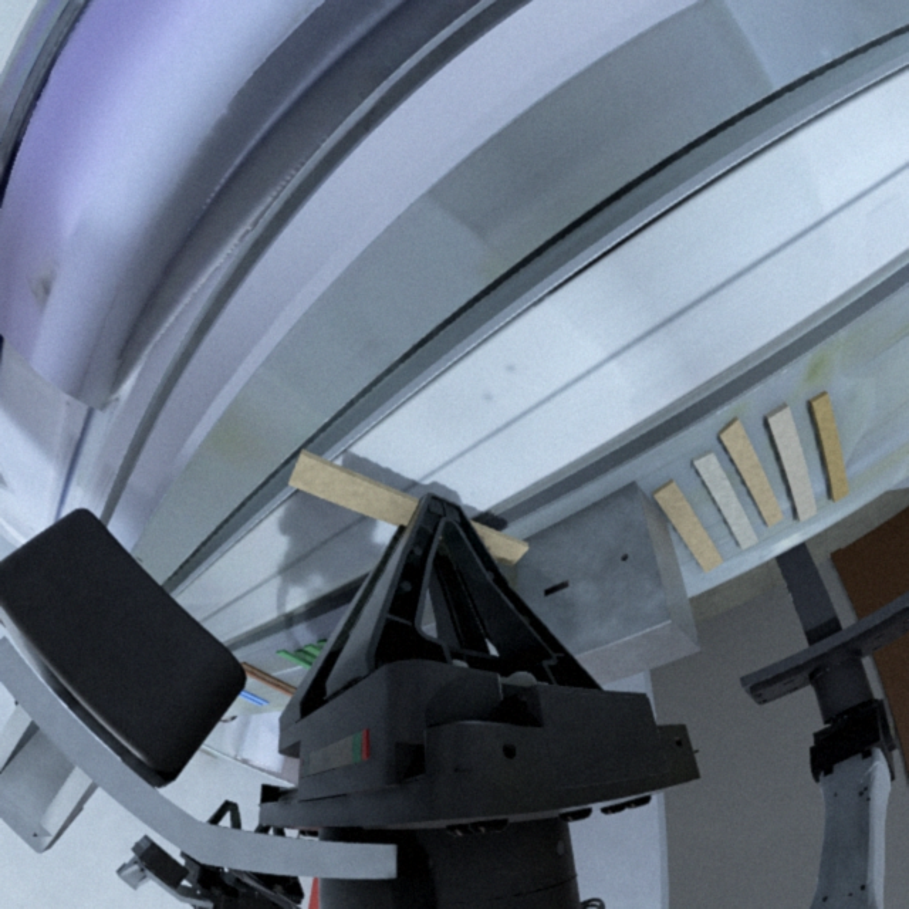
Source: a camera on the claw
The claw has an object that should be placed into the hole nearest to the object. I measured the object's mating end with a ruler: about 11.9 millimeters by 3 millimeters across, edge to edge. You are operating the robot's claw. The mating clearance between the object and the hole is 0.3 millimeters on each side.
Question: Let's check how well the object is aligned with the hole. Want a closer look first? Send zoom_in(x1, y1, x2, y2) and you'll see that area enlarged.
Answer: zoom_in(500, 490, 650, 640)
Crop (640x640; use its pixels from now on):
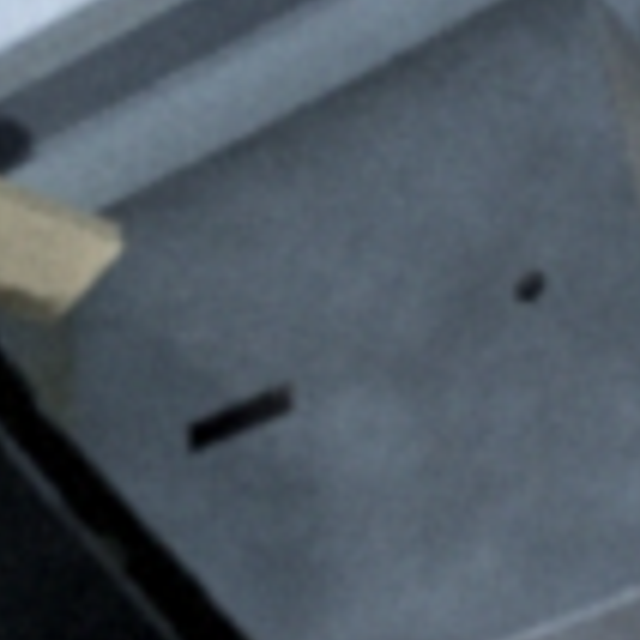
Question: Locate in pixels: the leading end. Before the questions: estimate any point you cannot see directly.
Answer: x=87, y=276
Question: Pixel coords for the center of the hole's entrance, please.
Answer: x=239, y=418
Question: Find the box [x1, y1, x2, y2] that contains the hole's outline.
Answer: [190, 381, 291, 453]
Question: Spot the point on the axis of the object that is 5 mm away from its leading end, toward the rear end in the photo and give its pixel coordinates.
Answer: x=45, y=262
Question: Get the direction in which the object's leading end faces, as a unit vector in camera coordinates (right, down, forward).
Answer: [0.83, 0.38, 0.41]
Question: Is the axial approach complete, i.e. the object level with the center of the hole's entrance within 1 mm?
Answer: No
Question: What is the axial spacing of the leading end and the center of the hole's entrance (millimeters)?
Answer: 35.4
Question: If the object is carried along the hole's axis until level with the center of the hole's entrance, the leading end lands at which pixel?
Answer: x=294, y=437
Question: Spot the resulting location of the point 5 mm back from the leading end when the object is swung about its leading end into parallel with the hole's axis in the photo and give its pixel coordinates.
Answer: x=54, y=250
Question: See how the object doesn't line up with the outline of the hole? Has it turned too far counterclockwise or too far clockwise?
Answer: counterclockwise
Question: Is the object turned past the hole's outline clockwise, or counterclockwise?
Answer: counterclockwise
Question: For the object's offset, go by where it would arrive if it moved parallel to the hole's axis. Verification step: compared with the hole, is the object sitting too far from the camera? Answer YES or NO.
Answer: NO
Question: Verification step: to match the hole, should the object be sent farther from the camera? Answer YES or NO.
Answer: YES
